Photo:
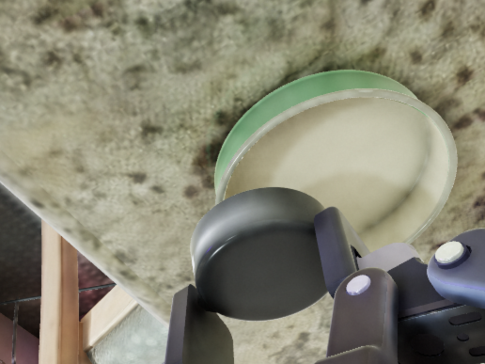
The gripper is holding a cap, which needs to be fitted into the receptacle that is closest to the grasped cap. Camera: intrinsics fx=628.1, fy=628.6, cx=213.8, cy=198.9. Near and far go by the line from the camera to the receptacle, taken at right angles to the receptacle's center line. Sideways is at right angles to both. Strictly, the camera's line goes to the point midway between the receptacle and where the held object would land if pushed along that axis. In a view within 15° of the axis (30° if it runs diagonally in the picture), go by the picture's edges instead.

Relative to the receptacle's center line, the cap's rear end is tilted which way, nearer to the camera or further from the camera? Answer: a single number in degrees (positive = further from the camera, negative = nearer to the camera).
1
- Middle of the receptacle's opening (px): (337, 198)
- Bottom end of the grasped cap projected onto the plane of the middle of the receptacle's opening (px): (251, 210)
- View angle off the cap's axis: 48 degrees
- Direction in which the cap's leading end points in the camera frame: [-0.13, -0.67, 0.73]
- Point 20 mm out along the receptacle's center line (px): (359, 245)
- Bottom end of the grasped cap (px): (260, 239)
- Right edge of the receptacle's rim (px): (451, 155)
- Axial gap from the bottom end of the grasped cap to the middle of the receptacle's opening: 12.5 mm
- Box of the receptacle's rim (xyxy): [222, 98, 450, 278]
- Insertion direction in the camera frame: [-0.16, -0.65, 0.74]
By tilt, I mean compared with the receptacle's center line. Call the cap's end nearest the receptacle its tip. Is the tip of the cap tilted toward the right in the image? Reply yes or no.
yes
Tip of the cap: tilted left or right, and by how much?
Right by 2°
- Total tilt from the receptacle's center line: 2 degrees
